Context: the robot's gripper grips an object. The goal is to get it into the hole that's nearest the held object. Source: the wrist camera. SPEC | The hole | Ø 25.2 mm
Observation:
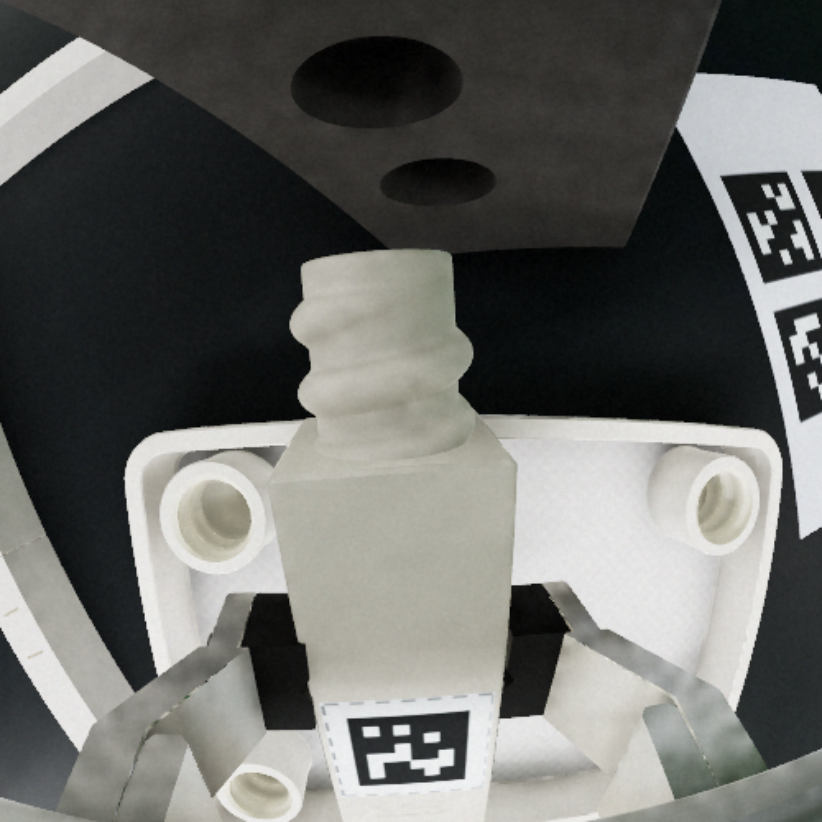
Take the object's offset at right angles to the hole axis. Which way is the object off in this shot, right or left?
It's off to the left.
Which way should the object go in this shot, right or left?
It should go right.
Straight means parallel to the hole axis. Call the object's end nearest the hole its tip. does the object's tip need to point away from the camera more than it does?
yes
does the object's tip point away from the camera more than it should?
no
